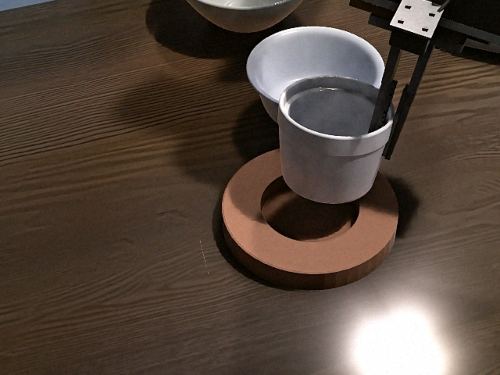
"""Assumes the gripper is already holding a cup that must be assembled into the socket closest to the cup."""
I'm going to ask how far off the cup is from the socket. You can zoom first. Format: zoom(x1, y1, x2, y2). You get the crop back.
zoom(180, 30, 430, 280)
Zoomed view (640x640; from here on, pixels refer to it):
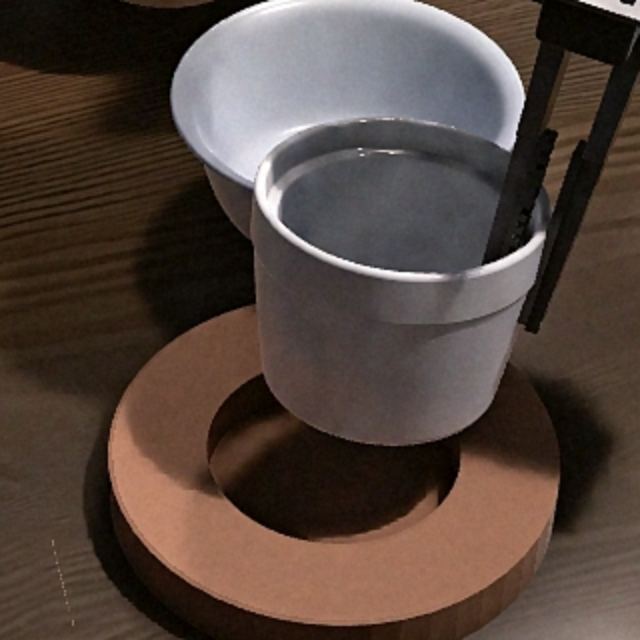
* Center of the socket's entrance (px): (333, 447)
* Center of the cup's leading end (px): (378, 375)
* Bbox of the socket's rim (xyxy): [207, 359, 460, 543]
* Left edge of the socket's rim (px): (207, 439)
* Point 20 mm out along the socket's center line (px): (336, 401)
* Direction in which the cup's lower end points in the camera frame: [-0.05, 0.79, 0.62]
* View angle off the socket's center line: 43.4 degrees
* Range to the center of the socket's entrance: 67.9 cm
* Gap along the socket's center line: 17.9 mm
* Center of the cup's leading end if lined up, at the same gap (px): (335, 406)
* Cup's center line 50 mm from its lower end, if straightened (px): (387, 252)
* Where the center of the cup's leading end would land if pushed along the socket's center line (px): (375, 417)
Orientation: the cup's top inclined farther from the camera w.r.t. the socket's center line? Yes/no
Yes
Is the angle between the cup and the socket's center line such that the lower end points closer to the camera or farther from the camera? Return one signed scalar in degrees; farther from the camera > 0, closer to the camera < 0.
-7.8
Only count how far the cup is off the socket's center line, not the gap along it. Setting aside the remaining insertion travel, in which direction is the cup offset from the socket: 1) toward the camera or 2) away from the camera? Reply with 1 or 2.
2
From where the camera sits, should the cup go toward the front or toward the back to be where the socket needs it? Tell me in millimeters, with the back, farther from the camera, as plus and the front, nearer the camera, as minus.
-14.1 mm
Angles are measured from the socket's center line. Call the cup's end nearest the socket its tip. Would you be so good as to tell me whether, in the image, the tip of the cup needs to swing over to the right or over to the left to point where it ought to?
It needs to swing 2.8° over to the right.
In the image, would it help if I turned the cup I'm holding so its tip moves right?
Yes
